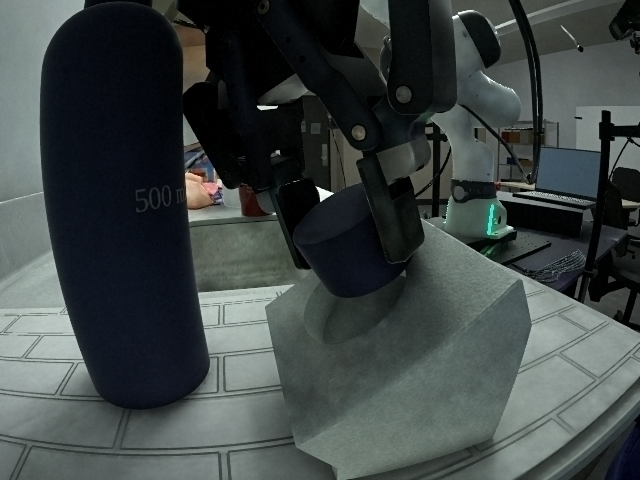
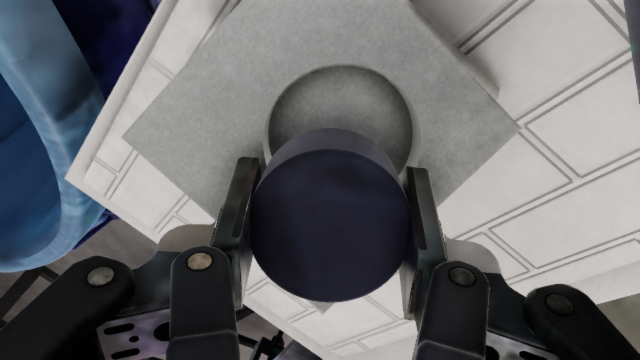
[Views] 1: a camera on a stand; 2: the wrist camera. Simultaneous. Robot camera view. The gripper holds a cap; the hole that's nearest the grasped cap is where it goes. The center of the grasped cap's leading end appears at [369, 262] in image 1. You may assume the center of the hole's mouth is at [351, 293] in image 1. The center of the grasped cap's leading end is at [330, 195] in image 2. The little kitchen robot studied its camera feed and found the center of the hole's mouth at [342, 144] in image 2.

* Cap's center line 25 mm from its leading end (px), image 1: [341, 215]
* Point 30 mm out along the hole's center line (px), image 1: [309, 239]
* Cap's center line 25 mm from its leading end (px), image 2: [329, 227]
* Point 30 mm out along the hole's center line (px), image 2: [346, 166]
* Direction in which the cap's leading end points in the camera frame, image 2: [0.03, -0.30, 0.95]
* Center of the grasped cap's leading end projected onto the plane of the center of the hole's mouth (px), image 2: [330, 194]
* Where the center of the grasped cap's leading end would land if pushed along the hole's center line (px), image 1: [370, 264]

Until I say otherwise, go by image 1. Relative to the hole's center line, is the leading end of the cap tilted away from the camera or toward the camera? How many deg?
Toward, 1°

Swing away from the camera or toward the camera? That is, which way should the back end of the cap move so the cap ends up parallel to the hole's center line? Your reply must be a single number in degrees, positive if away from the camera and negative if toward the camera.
-1

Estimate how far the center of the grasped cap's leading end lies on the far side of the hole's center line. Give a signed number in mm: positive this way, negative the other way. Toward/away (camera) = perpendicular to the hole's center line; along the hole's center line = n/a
8.5

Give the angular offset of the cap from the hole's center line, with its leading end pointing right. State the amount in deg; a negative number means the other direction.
-3

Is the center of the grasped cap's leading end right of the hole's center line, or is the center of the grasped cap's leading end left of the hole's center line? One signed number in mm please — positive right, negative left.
13.4

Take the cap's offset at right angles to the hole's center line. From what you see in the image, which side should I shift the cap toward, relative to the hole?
The left

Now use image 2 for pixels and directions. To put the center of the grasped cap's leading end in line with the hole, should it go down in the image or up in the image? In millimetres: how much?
Up, 15.5 mm

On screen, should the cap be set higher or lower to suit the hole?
higher
